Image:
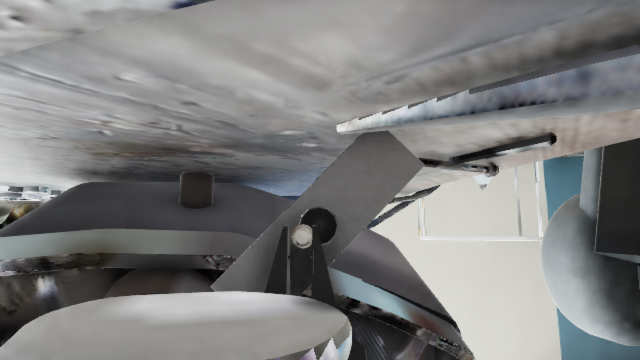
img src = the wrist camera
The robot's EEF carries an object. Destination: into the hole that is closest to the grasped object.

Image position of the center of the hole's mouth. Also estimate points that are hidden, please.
(318, 226)

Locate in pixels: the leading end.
(303, 236)

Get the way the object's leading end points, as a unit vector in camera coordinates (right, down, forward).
[-0.03, 0.13, 0.99]

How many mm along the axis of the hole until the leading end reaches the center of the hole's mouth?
Unclear when looking along the axis: roughly 0 to 8 mm. A look from the side would settle it.

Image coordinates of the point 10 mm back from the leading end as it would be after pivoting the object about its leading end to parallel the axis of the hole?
(302, 237)

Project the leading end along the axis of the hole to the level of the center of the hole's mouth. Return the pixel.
(303, 235)

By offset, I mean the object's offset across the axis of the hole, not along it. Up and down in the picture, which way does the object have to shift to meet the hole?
Up

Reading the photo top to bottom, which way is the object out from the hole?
Toward the bottom

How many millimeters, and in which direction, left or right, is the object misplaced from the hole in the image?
5.0 mm, left

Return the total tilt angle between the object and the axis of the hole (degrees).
1
